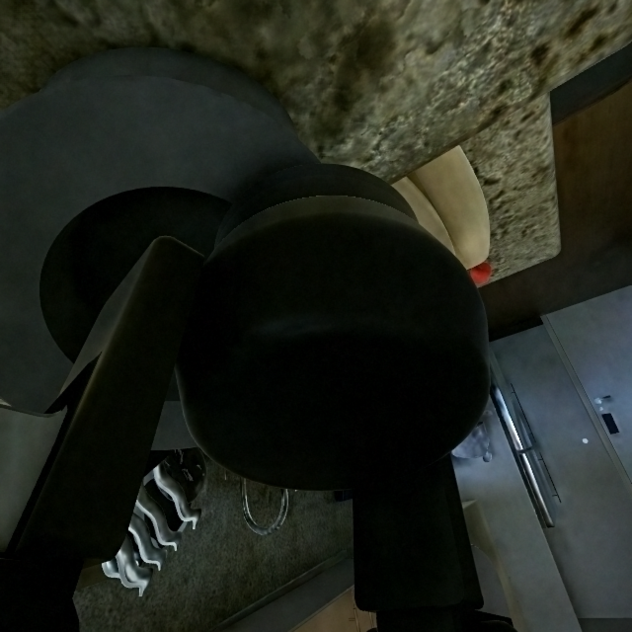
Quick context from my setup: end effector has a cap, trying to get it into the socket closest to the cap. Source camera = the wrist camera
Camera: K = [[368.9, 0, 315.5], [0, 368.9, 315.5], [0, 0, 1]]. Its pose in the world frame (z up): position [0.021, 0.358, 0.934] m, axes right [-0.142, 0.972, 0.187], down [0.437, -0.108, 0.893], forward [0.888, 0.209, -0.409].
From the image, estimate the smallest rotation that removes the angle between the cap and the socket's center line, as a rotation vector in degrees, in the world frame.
[-10, -12, -6]
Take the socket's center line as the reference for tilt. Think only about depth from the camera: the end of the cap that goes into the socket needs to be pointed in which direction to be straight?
Away from the camera
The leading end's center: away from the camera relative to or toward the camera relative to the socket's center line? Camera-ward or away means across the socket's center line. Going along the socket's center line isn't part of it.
toward
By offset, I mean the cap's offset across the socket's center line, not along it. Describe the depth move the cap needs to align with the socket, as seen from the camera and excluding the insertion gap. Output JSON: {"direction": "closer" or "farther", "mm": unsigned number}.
{"direction": "farther", "mm": 4.7}
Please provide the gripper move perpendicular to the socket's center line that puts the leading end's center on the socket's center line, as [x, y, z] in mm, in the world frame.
[7.9, -32.6, 7.1]
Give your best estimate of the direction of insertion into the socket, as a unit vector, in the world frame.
[0.57, -0.04, -0.82]
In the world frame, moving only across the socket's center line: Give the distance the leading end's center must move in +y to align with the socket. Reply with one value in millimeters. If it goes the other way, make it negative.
-32.6
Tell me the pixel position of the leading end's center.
x=319, y=267
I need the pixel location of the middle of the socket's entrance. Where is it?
x=180, y=309
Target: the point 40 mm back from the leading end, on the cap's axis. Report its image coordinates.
x=337, y=417
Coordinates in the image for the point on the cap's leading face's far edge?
x=331, y=338
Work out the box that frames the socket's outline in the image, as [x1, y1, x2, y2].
[39, 186, 295, 400]
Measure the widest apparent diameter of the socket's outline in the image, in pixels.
257 px
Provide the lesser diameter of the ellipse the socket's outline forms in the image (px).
213 px
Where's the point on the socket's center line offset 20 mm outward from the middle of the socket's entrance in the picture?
x=177, y=356
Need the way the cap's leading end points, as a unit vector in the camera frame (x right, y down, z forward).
[-0.06, -0.66, 0.75]
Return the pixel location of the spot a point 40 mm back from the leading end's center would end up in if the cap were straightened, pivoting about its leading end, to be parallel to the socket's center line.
x=399, y=371
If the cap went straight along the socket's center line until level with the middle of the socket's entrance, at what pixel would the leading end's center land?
x=310, y=256
